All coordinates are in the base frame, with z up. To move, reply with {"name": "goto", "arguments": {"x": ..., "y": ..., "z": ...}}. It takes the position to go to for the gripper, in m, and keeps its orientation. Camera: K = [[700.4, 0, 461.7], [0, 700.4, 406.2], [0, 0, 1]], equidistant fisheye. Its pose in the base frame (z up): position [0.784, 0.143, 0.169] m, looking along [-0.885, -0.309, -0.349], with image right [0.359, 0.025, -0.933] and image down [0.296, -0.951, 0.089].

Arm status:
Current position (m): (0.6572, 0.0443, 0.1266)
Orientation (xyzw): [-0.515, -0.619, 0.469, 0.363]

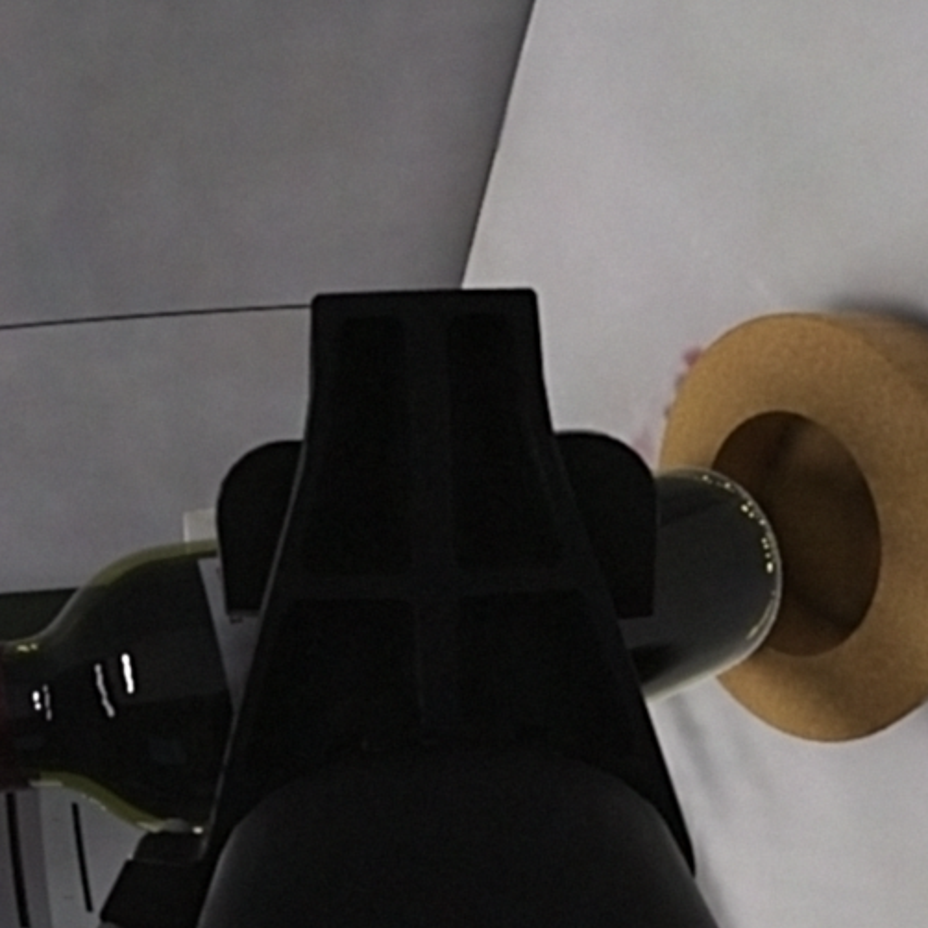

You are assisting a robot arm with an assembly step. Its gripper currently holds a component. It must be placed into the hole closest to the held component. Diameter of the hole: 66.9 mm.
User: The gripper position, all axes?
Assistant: (0.6572, 0.0443, 0.1266)

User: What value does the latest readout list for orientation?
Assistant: [-0.515, -0.619, 0.469, 0.363]

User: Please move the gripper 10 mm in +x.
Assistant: {"name": "goto", "arguments": {"x": 0.6672, "y": 0.0443, "z": 0.1266}}

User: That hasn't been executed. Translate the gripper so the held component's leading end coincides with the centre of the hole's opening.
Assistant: {"name": "goto", "arguments": {"x": 0.6783, "y": 0.0630, "z": 0.1214}}
